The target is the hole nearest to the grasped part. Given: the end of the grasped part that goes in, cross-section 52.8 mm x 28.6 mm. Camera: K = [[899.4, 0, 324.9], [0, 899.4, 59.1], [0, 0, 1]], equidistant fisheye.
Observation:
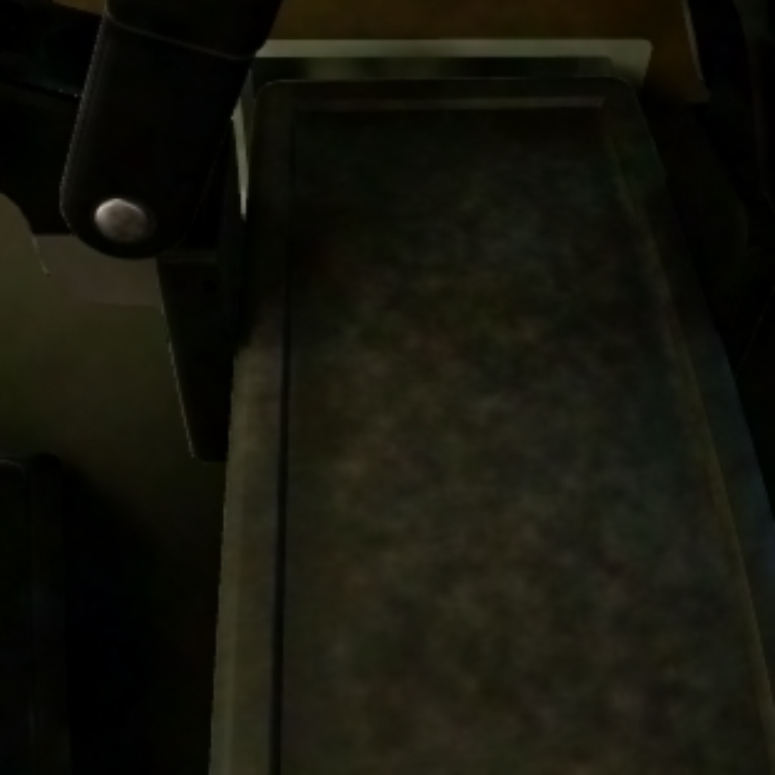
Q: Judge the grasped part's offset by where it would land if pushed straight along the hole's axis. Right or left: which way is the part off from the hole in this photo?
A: It's off to the right.
